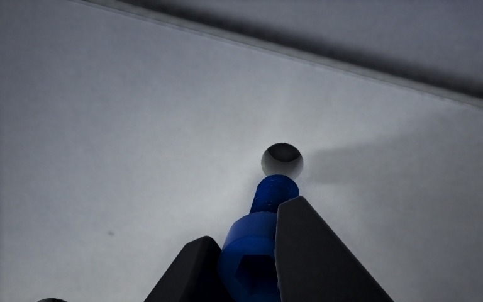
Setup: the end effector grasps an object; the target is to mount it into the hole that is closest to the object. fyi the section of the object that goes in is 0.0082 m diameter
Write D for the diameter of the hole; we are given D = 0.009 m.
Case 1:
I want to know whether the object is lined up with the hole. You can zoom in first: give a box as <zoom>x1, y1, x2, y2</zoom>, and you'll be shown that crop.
<zoom>170, 92, 380, 302</zoom>
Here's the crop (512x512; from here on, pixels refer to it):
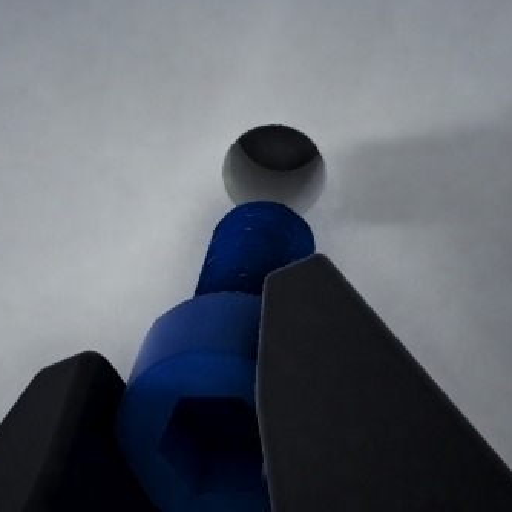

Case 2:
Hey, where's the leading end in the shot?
[263, 245]

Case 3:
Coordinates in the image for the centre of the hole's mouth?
[273, 174]

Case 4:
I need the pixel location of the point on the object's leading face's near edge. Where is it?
[271, 197]

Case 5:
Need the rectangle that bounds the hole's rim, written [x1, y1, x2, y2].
[223, 125, 324, 220]

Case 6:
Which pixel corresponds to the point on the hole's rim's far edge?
[266, 221]

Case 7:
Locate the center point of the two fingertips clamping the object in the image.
[207, 375]

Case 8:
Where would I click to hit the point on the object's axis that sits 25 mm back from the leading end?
[225, 416]

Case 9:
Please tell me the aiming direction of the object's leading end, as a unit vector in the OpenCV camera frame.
[0.16, -0.36, 0.92]

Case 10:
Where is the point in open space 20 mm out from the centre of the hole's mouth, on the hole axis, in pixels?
[259, 261]

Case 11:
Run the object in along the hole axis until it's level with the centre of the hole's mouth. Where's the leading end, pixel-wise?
[272, 191]

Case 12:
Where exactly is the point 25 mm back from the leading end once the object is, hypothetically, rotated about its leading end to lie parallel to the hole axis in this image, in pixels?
[239, 396]

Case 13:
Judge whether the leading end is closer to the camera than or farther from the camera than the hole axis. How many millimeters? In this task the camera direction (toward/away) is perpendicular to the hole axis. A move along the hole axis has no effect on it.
farther, 1.7 mm

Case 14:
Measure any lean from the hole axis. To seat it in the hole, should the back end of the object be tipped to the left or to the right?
right

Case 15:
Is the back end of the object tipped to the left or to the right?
left

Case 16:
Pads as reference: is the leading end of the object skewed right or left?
right

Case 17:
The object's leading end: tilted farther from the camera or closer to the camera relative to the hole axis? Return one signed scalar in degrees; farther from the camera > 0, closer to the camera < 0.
-4

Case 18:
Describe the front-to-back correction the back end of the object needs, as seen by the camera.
Leaning toward the camera
